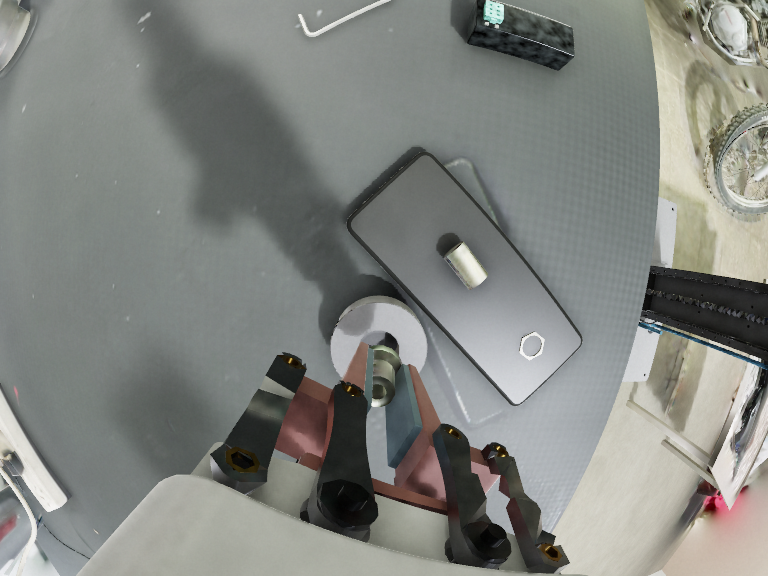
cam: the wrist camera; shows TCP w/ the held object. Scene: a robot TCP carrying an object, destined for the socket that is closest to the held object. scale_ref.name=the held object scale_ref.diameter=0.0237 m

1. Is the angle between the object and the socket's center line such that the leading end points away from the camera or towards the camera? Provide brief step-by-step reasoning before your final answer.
Leading end at (379, 366)
20 mm back along its center line: (377, 384)
If it were straight, that would be at (379, 382)
The difference has a component of 2.0 px away from the camera
At about 1.97 px/mm, that's 2.0 / 1.97 = 1.0 mm
Its rear end leans asin(1.0 / 20) = 3° that way, so its leading end points towards the camera
Answer: Towards

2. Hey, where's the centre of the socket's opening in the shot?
(378, 350)

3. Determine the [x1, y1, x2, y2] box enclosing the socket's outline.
[358, 330, 399, 369]

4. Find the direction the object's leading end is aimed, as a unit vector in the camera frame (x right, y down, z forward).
[0.03, -0.19, 0.98]

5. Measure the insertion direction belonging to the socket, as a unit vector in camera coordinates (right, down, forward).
[-0.02, -0.14, 0.99]

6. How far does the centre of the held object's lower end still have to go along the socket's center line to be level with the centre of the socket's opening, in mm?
31.2 mm

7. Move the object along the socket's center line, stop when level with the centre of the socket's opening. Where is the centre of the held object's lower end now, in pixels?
(378, 347)
